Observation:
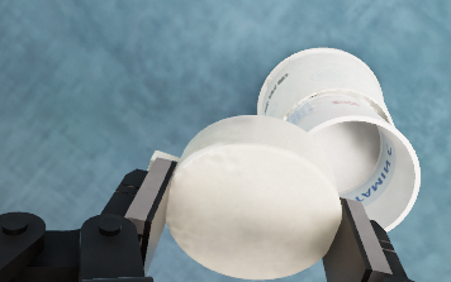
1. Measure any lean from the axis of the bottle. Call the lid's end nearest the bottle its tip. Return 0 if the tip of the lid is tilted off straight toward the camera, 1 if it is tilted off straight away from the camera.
0
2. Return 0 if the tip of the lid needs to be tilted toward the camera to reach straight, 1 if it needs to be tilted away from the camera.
1
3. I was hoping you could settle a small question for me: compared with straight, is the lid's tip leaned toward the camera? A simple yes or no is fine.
Yes
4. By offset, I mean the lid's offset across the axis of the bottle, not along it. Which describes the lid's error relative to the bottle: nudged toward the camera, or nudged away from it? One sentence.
It's nudged toward the camera.
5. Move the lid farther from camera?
Yes
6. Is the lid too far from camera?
No
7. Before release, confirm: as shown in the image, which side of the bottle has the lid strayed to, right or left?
Left
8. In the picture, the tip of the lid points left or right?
right
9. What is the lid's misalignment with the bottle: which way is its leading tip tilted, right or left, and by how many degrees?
Right, 8 degrees
